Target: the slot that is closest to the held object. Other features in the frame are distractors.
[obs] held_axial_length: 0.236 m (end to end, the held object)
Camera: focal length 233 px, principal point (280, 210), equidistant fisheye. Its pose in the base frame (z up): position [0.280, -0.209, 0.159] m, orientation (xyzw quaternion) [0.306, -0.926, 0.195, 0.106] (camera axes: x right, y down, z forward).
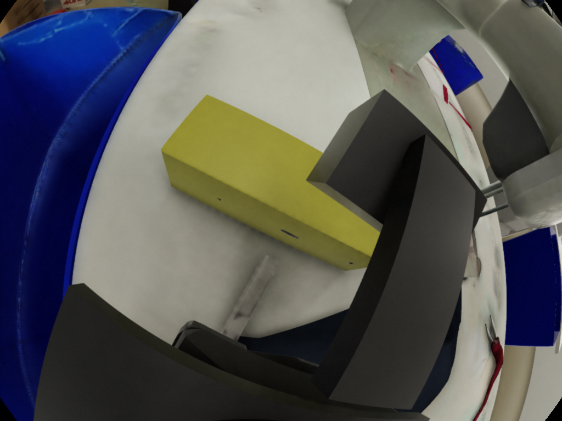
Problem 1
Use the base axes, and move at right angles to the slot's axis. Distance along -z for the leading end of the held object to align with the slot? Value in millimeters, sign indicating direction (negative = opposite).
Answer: -3.7

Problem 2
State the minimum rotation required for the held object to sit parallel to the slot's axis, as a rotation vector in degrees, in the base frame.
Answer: [4, 1, 5]

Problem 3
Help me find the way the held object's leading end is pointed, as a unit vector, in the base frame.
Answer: [0.11, -0.99, 0.07]

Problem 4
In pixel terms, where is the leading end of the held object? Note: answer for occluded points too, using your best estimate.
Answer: (272, 258)

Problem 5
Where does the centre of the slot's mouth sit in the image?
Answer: (289, 234)

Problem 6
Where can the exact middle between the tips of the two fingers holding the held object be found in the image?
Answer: (217, 353)

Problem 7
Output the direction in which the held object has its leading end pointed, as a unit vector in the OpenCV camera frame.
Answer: [0.46, -0.82, 0.35]

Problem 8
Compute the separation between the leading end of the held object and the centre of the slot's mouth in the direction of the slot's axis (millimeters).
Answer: 18.2

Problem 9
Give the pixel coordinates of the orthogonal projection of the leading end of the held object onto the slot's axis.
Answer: (279, 260)

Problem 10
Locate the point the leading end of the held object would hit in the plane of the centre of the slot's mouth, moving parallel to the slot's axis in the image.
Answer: (282, 232)
